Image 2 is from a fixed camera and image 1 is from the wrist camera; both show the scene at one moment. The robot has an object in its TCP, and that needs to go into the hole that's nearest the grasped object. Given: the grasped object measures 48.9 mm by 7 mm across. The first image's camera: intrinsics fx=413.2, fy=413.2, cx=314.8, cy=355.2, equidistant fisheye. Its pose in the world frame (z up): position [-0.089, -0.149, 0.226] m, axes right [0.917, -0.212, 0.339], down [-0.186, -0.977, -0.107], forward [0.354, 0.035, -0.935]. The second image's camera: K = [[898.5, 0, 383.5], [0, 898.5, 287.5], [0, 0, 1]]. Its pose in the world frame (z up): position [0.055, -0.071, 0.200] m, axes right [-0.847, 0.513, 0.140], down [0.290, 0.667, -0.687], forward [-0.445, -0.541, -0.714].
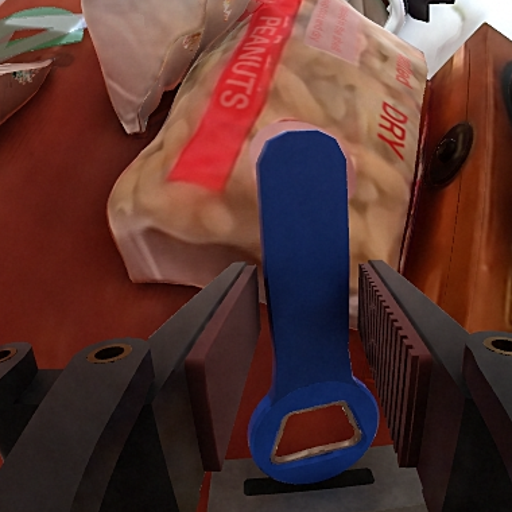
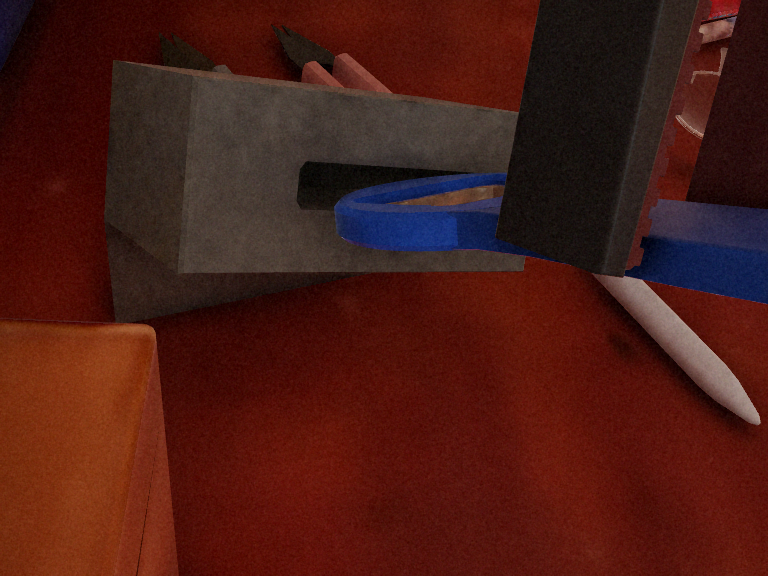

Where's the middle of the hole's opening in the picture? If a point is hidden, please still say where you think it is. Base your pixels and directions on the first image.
(308, 482)
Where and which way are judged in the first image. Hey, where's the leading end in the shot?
(317, 477)
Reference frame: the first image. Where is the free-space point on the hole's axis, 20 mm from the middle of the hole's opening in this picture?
(307, 442)
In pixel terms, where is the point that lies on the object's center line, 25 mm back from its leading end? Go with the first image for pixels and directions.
(315, 430)
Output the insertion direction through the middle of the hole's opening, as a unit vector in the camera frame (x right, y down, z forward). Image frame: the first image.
[0.03, 0.91, 0.41]
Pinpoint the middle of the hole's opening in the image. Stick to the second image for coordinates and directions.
(402, 190)
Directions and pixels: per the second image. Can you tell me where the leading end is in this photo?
(389, 197)
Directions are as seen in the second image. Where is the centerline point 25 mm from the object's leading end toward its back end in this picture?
(459, 208)
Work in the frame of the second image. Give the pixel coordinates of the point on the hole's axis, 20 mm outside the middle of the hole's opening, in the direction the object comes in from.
(454, 207)
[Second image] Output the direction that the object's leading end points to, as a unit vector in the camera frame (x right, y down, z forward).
[-0.55, -0.16, 0.82]
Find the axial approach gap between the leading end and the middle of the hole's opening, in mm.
0.8
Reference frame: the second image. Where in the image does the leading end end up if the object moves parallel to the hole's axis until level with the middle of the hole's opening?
(387, 197)
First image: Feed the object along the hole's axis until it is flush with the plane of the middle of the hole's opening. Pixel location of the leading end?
(317, 478)
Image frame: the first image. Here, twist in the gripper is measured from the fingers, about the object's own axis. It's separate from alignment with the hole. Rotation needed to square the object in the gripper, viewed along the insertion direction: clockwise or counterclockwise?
Clockwise
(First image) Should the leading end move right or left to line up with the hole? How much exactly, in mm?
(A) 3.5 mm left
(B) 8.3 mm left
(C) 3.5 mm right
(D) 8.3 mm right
A
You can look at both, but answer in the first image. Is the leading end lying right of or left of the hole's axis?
Right
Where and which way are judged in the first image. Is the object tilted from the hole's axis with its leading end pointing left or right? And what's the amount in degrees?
1 deg right
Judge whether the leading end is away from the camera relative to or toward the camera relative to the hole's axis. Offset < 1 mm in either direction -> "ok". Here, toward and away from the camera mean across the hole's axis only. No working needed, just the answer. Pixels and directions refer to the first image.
Away
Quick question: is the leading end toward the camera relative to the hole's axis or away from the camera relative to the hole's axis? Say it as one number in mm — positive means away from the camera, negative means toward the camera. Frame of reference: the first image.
2.0
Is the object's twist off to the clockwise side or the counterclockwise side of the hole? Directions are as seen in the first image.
counterclockwise
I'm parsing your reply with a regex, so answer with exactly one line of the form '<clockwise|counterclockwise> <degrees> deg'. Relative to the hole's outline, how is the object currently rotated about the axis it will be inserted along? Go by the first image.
counterclockwise 11 deg
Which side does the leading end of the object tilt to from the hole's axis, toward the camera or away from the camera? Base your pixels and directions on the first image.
Away
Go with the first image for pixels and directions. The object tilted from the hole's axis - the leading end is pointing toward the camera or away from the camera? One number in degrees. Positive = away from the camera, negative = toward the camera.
6
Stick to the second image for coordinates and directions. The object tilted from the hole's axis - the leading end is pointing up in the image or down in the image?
Down
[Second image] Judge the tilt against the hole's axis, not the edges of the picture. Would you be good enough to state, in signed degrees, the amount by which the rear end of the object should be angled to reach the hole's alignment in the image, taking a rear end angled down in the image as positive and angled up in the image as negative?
+6°
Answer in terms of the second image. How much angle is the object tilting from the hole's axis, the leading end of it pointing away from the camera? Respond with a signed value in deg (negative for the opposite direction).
0
